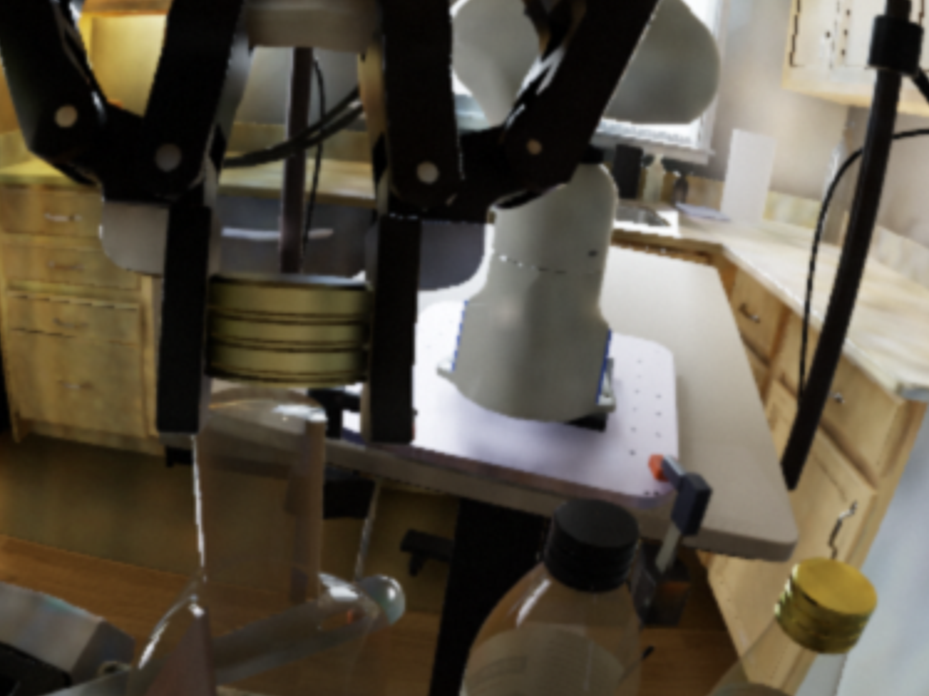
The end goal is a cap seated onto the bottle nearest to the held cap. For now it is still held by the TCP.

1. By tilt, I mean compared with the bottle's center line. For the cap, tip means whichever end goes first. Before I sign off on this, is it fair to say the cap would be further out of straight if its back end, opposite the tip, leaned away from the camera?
Yes

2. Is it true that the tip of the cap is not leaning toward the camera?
No

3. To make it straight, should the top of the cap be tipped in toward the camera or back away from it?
It should be tipped 14 degrees in toward the camera.

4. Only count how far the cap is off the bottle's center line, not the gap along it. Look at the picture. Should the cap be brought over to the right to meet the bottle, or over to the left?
left

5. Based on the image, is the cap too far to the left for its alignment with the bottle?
No

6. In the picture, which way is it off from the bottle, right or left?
right
